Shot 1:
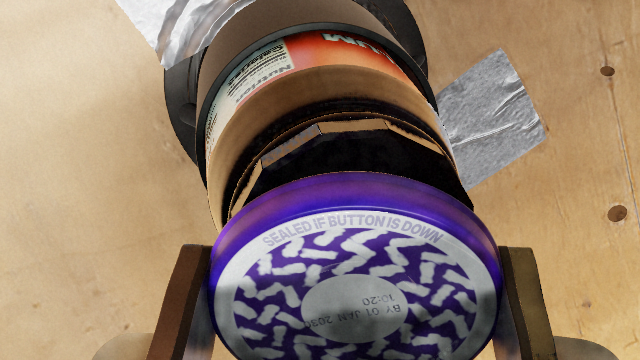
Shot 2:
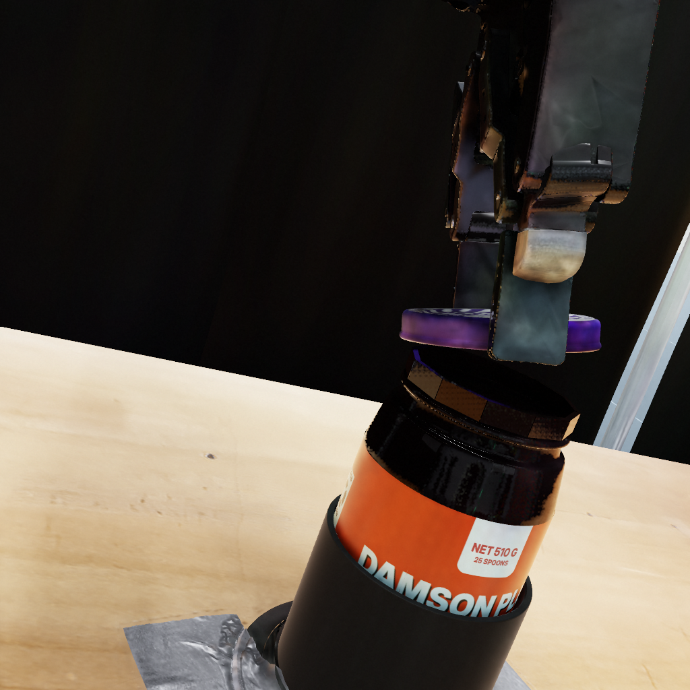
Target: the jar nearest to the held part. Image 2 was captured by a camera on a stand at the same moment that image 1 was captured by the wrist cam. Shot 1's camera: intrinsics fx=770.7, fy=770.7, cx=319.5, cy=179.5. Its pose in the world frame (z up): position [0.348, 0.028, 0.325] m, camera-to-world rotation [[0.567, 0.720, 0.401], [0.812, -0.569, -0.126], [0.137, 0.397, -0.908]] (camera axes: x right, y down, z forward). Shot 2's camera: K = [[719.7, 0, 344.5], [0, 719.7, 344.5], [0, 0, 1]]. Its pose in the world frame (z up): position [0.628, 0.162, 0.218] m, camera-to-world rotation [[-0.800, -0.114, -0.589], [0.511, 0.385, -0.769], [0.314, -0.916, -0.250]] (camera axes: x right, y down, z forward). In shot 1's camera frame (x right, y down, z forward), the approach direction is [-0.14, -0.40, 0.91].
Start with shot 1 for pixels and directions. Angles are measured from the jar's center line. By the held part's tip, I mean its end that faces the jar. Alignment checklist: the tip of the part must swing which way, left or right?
left

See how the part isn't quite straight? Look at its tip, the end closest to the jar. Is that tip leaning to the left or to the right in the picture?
Right

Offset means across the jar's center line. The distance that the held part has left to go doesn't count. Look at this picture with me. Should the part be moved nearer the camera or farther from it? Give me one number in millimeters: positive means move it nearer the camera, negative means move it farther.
+2.4 mm

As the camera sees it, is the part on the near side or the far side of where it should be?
the far side

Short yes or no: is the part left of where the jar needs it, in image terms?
Yes

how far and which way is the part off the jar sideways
3.4 mm left

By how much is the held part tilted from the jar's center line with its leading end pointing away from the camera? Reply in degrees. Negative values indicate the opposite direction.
-13

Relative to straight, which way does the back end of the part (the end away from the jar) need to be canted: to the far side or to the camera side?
Camera side

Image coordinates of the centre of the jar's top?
(355, 244)

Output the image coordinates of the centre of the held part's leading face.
(354, 282)

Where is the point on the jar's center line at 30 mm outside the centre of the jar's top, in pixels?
(381, 312)

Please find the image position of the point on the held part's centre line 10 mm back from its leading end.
(354, 316)

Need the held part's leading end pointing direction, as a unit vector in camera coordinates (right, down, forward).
[0.02, -0.64, 0.77]

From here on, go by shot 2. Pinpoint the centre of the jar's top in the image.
(494, 379)

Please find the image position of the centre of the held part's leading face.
(497, 341)

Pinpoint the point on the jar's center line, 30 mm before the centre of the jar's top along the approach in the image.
(527, 297)

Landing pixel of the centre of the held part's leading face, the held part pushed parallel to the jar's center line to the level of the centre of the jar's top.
(484, 374)

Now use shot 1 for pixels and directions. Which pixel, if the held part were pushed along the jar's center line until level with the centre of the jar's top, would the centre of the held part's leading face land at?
(345, 257)

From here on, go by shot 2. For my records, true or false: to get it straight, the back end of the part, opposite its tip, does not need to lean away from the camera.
True
